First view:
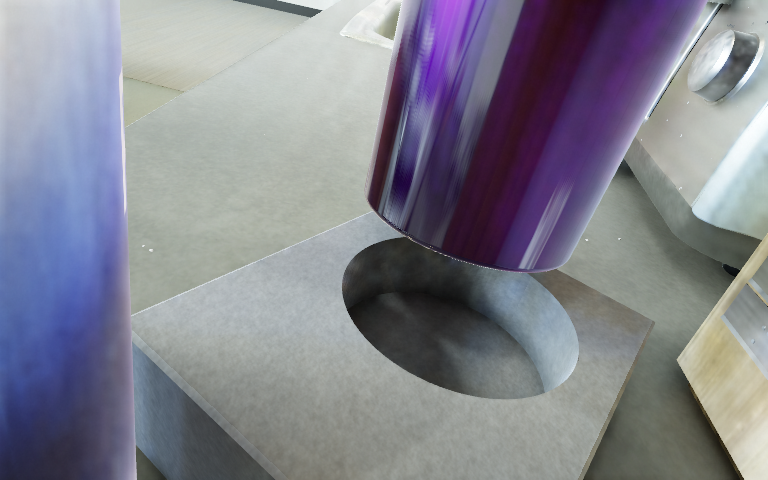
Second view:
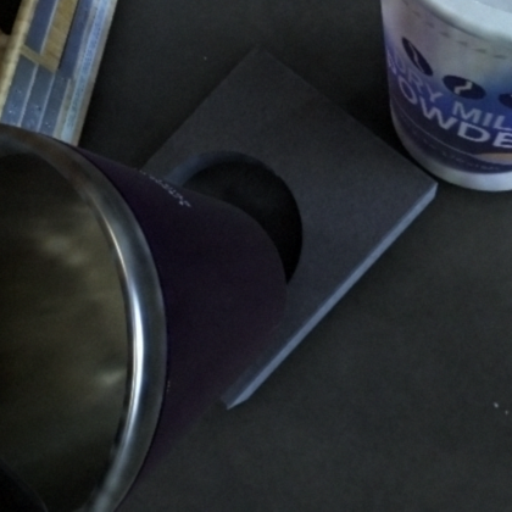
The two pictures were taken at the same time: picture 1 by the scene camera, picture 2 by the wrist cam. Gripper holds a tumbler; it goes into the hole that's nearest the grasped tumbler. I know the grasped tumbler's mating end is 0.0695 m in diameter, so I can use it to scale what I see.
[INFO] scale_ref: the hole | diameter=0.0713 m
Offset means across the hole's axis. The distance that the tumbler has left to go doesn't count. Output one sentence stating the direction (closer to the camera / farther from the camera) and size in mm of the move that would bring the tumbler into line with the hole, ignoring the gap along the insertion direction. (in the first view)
Move it 22 mm closer to the camera.

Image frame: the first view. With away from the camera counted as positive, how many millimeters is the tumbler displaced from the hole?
22 mm

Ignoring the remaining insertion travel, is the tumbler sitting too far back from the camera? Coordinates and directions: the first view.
Yes.

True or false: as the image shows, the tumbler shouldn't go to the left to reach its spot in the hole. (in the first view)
True

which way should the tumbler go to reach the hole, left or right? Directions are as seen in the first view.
right

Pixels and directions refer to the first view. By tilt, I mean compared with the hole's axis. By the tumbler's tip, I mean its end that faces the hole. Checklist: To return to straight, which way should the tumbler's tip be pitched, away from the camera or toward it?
The tip should be pitched 6° away from the camera.

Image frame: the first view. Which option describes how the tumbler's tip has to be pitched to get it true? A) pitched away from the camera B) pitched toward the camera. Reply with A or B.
A

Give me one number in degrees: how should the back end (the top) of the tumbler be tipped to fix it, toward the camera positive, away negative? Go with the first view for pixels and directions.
+6°
